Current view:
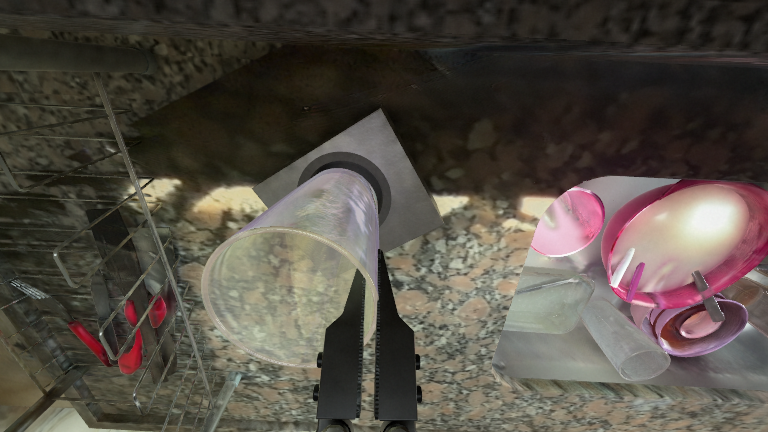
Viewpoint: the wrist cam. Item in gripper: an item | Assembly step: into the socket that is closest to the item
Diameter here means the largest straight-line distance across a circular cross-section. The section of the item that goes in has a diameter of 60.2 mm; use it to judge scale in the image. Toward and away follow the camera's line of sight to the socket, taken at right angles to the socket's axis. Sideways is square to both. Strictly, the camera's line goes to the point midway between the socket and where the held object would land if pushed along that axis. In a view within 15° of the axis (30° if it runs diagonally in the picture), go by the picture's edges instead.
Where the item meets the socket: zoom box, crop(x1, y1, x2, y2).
crop(260, 130, 490, 360)
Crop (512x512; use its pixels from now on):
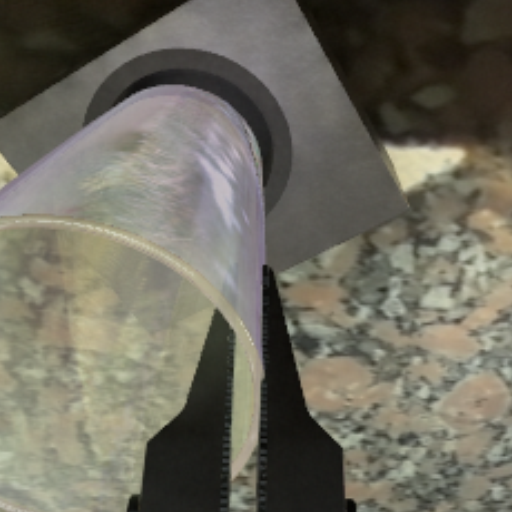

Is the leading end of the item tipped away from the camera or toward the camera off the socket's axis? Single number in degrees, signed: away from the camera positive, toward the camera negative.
1

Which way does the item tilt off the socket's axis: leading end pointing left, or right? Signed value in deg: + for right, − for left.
1

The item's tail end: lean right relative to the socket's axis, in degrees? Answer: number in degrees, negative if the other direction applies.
-1

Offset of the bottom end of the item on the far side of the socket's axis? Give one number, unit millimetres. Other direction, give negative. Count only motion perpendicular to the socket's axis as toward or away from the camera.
-1.8

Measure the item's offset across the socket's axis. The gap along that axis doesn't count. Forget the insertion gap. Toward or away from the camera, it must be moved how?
Away from the camera

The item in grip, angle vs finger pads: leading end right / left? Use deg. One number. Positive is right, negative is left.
3

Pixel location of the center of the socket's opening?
[187, 153]

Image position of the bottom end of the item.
[180, 163]

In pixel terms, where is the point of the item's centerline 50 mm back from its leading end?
[146, 232]

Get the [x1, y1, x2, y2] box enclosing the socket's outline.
[101, 68, 273, 228]

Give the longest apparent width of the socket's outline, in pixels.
174 px

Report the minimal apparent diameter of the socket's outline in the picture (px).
157 px

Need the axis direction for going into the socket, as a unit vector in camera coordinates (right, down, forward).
[0.02, -0.43, 0.90]

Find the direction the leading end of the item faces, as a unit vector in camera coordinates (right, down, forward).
[0.03, -0.40, 0.91]

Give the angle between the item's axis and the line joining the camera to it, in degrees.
24 degrees

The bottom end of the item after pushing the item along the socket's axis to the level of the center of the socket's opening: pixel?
[186, 148]

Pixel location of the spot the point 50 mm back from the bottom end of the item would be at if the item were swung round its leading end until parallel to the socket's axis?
[149, 237]

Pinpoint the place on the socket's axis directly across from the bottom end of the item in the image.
[181, 168]
